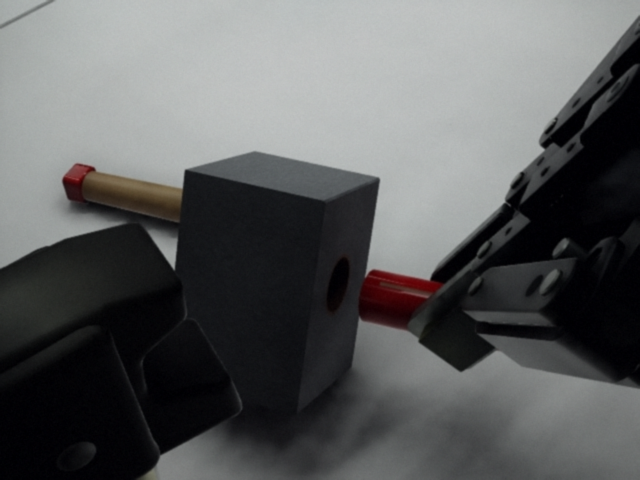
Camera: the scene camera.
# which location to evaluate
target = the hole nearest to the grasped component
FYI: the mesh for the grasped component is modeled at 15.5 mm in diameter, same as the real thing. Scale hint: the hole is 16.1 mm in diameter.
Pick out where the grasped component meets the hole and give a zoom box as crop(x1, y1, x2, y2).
crop(300, 220, 450, 370)
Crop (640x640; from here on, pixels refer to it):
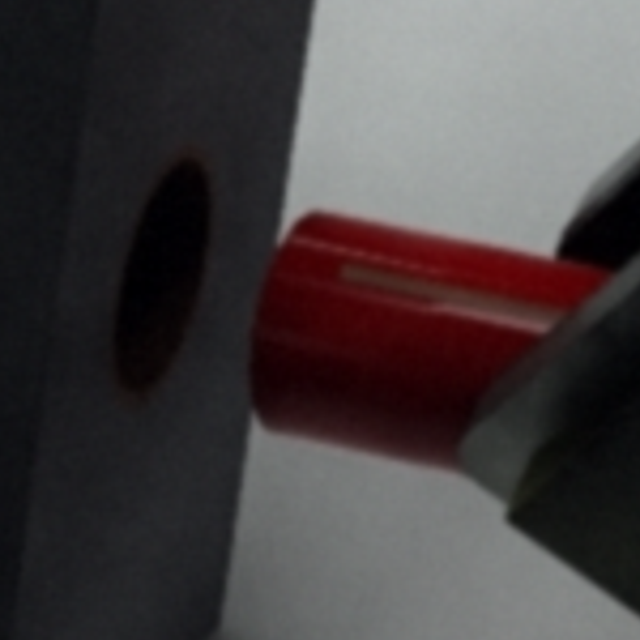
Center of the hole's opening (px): x=163, y=276
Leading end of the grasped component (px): x=292, y=321
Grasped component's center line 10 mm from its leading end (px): x=431, y=351
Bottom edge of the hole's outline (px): x=133, y=396
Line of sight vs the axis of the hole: 72°
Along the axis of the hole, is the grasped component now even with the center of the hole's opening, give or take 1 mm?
No
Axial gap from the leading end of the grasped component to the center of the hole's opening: 7.0 mm
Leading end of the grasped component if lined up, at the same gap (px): x=260, y=301
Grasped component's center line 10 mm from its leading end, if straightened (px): x=432, y=357
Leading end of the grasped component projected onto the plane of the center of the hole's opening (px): x=197, y=297
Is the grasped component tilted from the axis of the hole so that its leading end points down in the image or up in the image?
Down
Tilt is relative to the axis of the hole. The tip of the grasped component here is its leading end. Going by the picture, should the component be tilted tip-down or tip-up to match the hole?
tip-up
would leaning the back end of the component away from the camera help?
yes
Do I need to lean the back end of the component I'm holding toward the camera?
No.
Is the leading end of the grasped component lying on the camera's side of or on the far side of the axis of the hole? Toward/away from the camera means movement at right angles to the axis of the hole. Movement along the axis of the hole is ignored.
Far side
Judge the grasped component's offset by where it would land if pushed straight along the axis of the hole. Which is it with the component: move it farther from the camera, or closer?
Move it closer to the camera, 8.2 mm.
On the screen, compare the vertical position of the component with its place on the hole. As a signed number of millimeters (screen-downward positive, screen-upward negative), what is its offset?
+0.8 mm
